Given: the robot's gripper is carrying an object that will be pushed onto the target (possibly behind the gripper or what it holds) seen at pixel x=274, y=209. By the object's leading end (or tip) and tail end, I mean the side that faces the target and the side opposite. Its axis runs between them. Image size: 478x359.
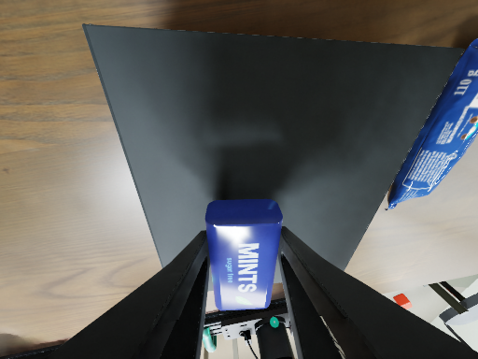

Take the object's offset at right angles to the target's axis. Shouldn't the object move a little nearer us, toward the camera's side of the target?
Yes
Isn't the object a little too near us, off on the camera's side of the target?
No
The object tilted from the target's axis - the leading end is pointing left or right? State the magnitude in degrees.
4° right
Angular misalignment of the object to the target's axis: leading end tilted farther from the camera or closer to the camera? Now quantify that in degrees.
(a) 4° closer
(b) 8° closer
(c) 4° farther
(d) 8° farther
c
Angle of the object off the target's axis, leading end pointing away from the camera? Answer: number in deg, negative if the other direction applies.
4
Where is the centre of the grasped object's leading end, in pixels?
(241, 245)
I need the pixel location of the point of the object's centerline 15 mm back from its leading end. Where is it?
(243, 264)
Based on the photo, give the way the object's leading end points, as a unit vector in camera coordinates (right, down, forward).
[-0.04, -0.45, 0.89]
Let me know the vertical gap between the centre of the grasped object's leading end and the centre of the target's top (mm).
16.4
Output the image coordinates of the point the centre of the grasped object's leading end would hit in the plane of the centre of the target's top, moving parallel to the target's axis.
(238, 227)
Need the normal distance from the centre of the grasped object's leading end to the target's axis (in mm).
30.8
